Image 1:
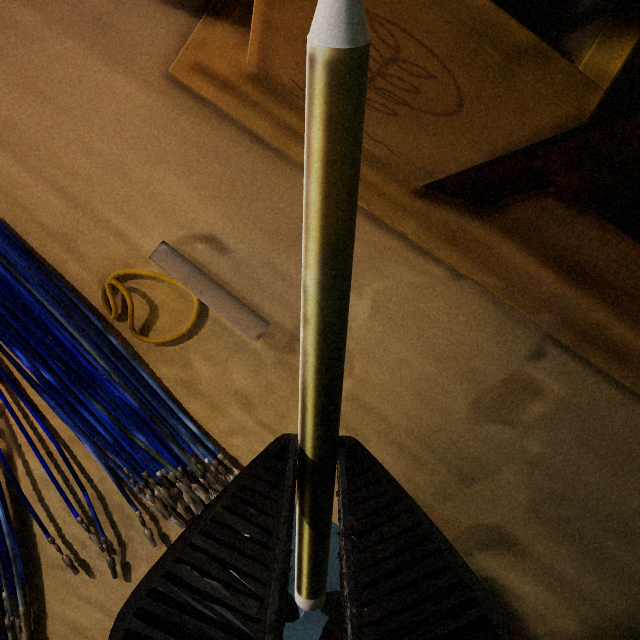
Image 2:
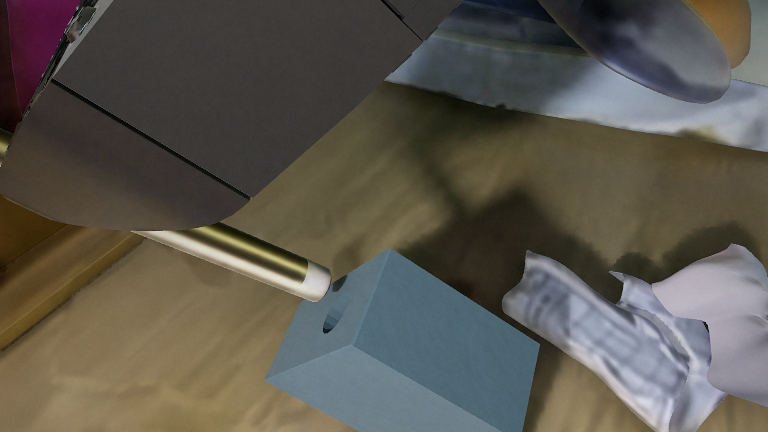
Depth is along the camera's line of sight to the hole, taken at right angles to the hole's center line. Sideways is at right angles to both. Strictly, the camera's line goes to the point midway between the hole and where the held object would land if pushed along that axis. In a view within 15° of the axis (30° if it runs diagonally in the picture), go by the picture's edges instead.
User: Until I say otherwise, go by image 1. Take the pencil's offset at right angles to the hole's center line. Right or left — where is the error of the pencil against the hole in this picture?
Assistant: Right

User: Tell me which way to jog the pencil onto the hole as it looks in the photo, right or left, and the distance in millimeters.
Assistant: Left, 5.0 millimeters

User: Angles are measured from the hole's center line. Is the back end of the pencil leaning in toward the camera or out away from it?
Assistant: toward

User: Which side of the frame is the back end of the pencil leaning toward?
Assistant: Left

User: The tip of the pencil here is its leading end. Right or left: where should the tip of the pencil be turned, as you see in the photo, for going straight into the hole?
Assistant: left
